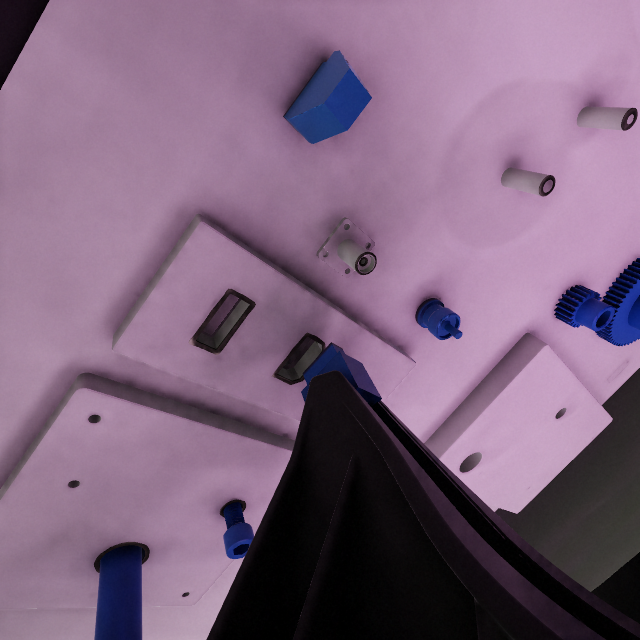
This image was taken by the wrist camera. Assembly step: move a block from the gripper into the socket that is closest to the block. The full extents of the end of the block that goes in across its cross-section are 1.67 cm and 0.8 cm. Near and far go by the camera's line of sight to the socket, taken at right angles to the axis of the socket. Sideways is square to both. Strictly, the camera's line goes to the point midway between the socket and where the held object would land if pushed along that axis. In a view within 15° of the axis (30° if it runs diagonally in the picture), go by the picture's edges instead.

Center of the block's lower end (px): (324, 361)
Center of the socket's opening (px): (301, 360)
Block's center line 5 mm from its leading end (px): (328, 370)
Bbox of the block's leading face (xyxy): [304, 342, 342, 377]
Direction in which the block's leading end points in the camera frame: [-0.29, -0.57, 0.77]
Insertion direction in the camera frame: [-0.38, -0.47, 0.79]
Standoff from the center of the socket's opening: 9.4 mm
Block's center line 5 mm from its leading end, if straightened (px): (329, 369)
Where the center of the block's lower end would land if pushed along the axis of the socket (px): (314, 348)
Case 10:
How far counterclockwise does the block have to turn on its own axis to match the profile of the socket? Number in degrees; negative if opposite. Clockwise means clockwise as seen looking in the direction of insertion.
-2
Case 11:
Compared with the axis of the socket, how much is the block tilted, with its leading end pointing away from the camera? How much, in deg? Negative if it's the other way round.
-3
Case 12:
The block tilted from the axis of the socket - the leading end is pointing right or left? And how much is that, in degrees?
7° right
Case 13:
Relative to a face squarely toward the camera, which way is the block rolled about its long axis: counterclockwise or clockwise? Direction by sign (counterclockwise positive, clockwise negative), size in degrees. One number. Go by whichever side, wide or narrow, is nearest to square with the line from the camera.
29
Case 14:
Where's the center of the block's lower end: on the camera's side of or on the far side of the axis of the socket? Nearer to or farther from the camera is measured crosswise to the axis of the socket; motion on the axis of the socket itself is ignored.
Camera's side
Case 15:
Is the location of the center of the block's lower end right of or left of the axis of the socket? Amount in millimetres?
7.0 mm right
